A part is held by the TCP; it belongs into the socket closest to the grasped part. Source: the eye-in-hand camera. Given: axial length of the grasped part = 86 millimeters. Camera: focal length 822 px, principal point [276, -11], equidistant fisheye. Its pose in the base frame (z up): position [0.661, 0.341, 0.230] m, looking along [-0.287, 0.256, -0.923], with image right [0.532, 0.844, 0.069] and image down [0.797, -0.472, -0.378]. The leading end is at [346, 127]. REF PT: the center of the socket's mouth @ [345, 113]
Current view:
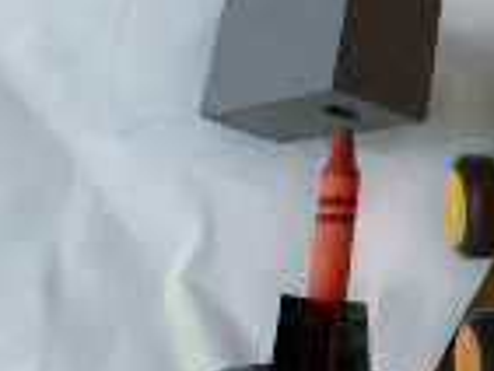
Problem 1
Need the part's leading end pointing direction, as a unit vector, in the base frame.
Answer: [-0.78, 0.63, 0.03]

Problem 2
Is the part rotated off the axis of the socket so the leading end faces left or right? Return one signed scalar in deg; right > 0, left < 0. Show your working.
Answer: Leading end at [346, 127]
50 mm back along its center line: [322, 339]
If it were straight, that would be at [307, 337]
The difference has a component of 14.5 px right
At about 4.45 px/mm, that's 14.5 / 4.45 = 3.3 mm
Its tail end leans asin(3.3 / 50) = 4° that way, so its leading end points left
Answer: -4

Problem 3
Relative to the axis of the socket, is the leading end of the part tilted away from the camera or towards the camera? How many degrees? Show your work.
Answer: If it were straight, the part would be seen about 76° from end-on
It's seen about 78° from end-on
Its tail end leans 78 - 76 = 2° away from the camera, so its leading end points towards the camera
Answer: Towards, 2 deg

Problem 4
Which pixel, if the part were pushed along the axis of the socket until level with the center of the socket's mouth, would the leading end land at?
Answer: [346, 122]

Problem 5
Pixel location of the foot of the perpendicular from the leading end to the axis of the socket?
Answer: [344, 118]

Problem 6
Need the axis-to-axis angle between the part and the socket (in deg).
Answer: 4 deg
